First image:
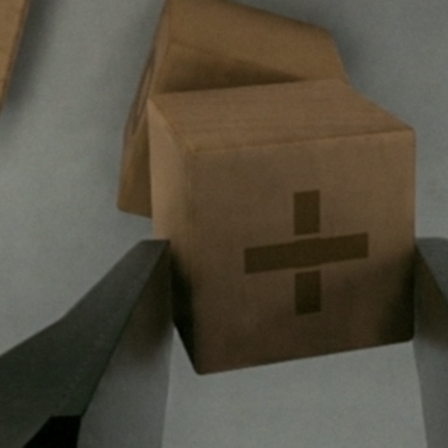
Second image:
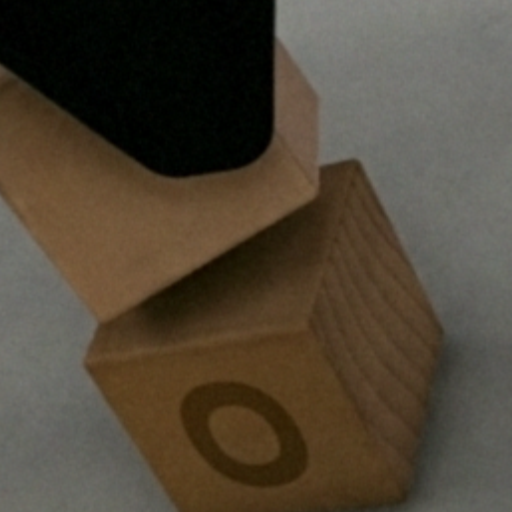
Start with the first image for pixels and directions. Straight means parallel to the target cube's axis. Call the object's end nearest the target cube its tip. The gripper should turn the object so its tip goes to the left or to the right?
So the tip goes to the right.
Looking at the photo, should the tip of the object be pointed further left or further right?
It should be pointed further right.
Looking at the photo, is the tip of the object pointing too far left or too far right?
It's pointing too far left.
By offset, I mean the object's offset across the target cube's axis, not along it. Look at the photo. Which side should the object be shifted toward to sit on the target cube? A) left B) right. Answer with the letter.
A
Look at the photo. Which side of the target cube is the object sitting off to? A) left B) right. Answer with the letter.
B
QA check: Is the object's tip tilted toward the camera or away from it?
The tip is tilted 8.3° away from the camera.
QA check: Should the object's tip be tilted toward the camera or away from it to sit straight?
The tip should be tilted 8.3° toward the camera.
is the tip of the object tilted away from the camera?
yes
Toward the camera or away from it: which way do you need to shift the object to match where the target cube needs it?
Toward
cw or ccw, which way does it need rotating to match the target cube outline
cw
